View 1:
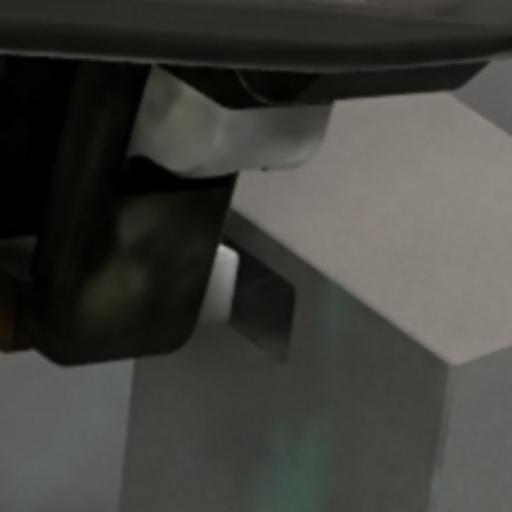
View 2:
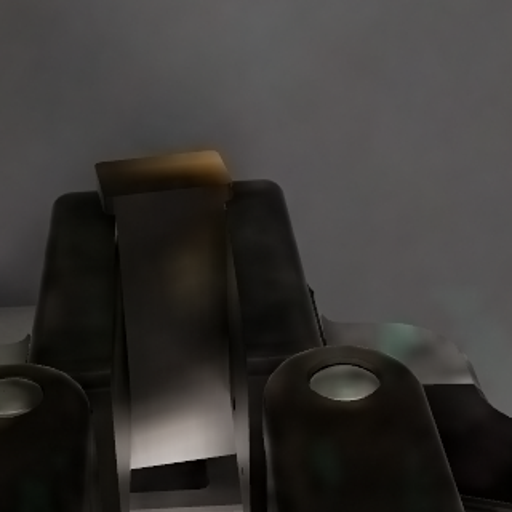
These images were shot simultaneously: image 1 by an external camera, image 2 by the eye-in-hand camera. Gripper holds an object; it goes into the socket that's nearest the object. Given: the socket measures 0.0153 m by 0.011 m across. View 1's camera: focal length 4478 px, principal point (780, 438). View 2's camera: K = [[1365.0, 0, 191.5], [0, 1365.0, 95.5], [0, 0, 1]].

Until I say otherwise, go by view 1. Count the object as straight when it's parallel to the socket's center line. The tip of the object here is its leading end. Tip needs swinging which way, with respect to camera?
Toward the camera.
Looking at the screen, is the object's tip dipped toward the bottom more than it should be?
Yes
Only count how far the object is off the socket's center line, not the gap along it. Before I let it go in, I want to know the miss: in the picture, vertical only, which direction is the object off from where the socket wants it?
Up
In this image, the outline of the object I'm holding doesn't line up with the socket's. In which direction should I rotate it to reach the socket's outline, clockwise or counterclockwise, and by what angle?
Clockwise, 10°.
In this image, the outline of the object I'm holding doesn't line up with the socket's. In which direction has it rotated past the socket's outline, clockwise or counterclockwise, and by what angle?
Counterclockwise, 10°.
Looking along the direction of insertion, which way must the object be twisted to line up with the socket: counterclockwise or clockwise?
clockwise
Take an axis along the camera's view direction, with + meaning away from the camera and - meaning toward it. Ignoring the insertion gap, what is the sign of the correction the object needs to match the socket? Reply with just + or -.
-
